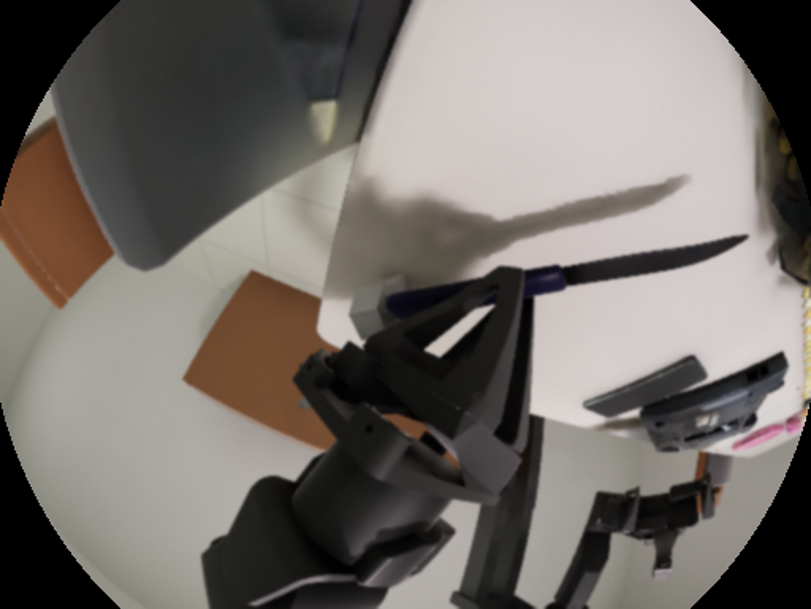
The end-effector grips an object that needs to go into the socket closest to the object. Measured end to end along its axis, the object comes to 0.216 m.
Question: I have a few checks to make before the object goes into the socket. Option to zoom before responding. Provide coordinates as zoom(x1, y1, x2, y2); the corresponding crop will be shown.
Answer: zoom(340, 220, 500, 380)
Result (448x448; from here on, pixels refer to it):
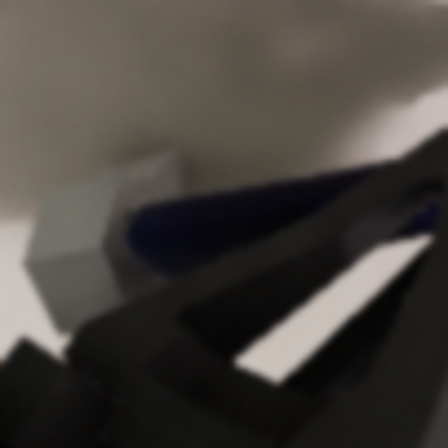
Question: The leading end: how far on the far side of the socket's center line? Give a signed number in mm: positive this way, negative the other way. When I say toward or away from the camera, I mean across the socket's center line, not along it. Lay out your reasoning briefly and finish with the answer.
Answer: Leading end at [141, 249], socket at [154, 249]
Gap along the axis ≈ 1.2 mm
Pushed straight in, it lands at [137, 250]
Its miss has a component of 17.7 px nearer to the camera
Scale that way ≈ 2.42 px/mm
Offset = 17.7 / 2.42 = 7.3 mm
Answer: -7.3
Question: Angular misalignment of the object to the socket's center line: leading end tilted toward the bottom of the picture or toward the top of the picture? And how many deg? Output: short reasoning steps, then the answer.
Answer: Leading end at [141, 249]
30 mm back along its center line: [245, 230]
If it were straight, that would be at [250, 229]
The difference has a component of 0.0 px toward the bottom of the picture
At about 4.61 px/mm, that's 0.0 / 4.61 = 0.0 mm
Its back end leans asin(0.0 / 30) = 0° that way
Answer: 0 deg
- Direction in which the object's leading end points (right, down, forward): [-0.78, 0.15, 0.60]
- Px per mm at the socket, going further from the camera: 2.3
